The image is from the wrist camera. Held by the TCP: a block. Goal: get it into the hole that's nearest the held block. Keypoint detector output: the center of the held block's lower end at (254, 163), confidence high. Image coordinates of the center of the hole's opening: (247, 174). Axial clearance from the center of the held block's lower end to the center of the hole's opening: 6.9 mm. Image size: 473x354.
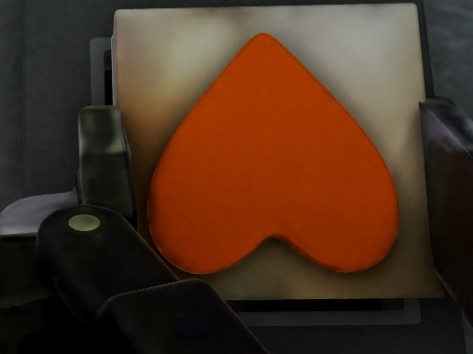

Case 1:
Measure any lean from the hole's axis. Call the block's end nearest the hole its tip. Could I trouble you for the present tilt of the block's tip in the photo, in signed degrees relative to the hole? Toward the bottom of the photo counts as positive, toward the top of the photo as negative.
-4°
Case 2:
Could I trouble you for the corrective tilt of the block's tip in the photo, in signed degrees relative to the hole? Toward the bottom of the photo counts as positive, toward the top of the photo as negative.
+4°
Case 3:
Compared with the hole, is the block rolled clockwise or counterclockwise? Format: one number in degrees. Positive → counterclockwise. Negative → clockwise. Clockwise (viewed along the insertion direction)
0
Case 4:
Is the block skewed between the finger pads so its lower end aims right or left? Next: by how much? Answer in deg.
0 degrees
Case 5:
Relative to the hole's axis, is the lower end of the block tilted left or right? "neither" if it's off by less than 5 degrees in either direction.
neither
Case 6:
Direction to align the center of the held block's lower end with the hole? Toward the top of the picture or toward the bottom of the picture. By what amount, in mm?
Down, 0.7 mm
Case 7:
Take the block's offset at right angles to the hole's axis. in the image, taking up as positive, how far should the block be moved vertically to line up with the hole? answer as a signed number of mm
-0.7 mm
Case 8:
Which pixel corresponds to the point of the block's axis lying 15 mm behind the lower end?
(270, 150)
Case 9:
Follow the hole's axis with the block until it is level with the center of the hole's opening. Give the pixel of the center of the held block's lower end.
(248, 170)
